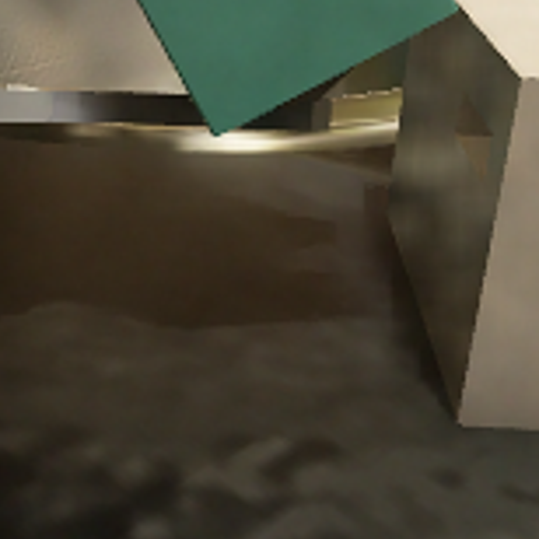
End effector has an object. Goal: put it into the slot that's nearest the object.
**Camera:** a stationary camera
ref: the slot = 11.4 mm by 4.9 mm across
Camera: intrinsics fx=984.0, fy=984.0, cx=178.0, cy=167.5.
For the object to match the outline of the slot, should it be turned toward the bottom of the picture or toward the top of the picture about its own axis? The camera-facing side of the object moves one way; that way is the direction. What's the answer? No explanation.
down
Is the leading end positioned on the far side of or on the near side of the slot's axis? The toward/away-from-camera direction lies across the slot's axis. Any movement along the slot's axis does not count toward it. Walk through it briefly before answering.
Leading end at (329, 115), slot at (472, 133)
Gap along the axis ≈ 12.7 mm
Pushed straight in, it lands at (457, 120)
Its miss has a component of 15.8 px to the far side
Scale that way ≈ 2.77 px/mm
Offset = 15.8 / 2.77 = 5.7 mm
Answer: far side
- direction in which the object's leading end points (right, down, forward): [1.00, 0.04, -0.02]
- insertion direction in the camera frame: [1.00, 0.04, -0.02]
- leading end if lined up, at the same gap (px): (336, 127)
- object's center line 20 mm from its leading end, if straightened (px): (129, 106)
